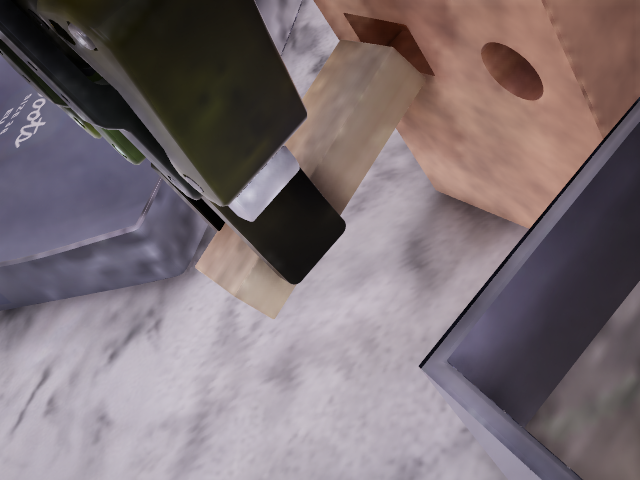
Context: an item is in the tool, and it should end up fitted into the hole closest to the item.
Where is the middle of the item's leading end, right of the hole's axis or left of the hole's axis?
right
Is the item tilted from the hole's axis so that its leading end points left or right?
left
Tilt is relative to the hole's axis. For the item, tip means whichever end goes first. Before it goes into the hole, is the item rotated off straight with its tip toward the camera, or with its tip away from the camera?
It's rotated with its tip toward the camera.
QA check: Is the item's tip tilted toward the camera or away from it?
The tip is tilted 6° toward the camera.
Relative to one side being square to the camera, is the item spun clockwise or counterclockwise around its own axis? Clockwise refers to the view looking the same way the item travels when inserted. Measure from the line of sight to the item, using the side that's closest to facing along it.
clockwise
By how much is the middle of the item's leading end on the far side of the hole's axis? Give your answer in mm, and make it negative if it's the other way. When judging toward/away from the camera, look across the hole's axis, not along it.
1
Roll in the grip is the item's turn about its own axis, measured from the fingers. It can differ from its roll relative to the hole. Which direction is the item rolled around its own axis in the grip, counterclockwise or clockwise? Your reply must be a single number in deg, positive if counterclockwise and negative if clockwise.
1
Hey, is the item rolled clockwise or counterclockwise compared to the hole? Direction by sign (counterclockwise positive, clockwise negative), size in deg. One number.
4
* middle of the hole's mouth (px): (388, 43)
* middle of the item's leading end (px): (382, 58)
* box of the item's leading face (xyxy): [340, 38, 427, 79]
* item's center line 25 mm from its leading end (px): (333, 135)
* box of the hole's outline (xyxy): [342, 12, 435, 76]
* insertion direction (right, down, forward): [0.67, -0.72, 0.18]
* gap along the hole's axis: 4 mm
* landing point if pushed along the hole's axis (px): (391, 48)
